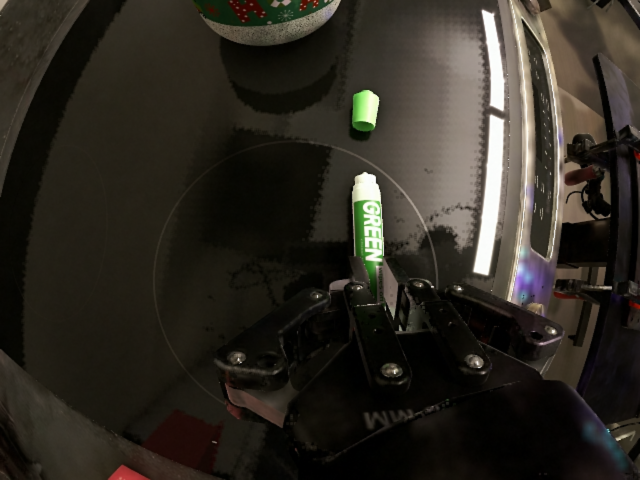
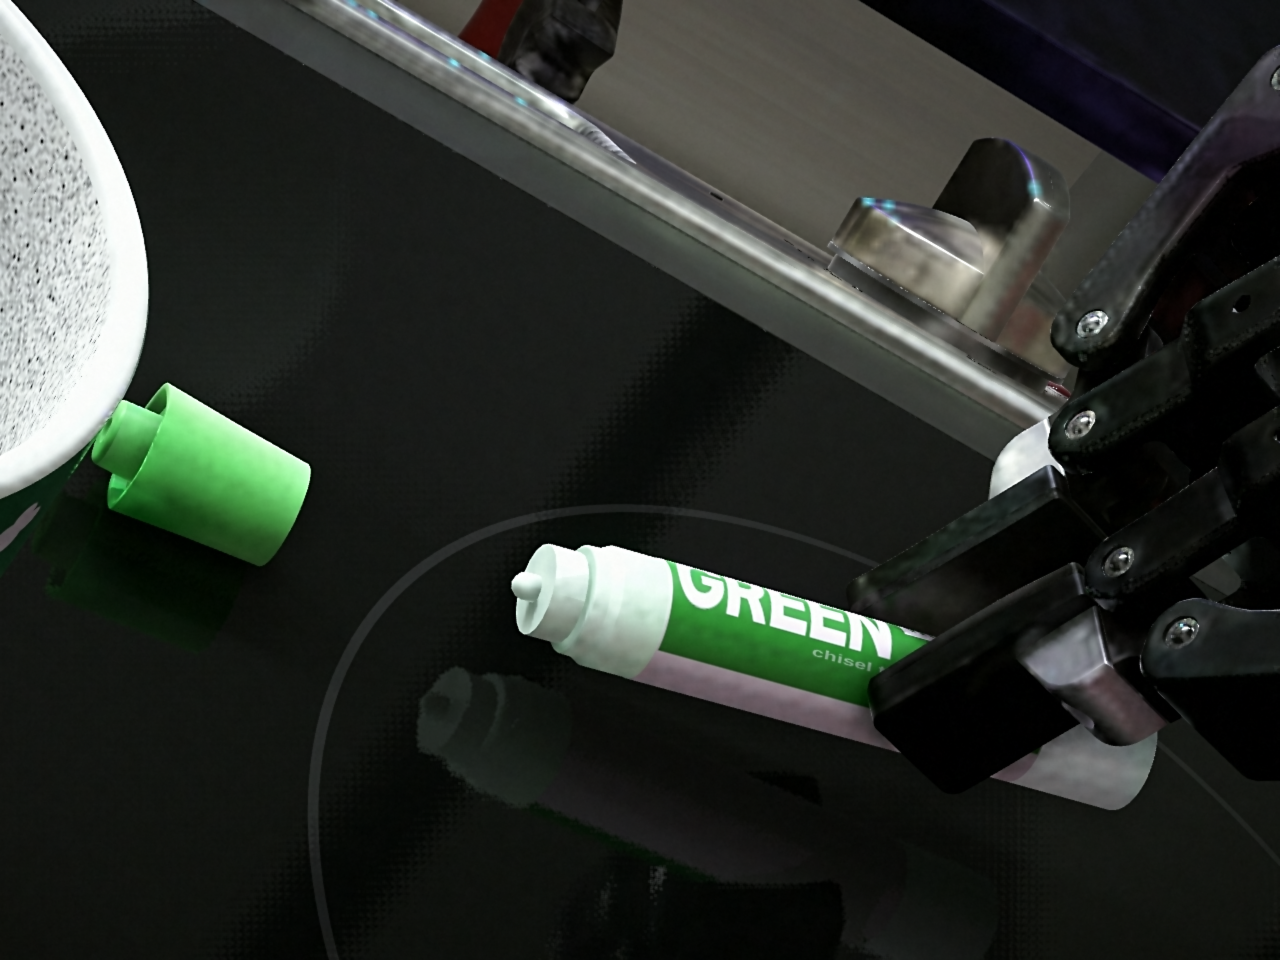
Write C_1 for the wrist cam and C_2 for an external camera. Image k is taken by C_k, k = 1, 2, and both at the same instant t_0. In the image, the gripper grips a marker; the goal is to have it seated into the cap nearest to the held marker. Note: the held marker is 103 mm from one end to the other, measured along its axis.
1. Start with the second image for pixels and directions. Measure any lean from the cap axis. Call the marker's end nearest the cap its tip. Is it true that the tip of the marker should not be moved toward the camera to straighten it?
Yes

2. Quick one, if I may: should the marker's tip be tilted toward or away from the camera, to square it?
Away

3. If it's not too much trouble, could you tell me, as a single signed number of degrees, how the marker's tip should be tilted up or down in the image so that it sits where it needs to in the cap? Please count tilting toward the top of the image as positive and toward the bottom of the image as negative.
+10°

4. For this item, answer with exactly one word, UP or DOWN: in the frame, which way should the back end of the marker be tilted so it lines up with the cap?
DOWN

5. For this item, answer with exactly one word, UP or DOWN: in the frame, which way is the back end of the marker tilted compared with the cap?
UP

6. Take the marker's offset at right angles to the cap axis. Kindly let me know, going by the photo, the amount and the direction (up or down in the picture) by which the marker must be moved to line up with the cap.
Down, 5 mm

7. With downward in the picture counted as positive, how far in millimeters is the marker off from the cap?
-5 mm

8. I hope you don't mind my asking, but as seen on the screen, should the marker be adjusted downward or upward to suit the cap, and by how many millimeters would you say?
Downward, 5 mm
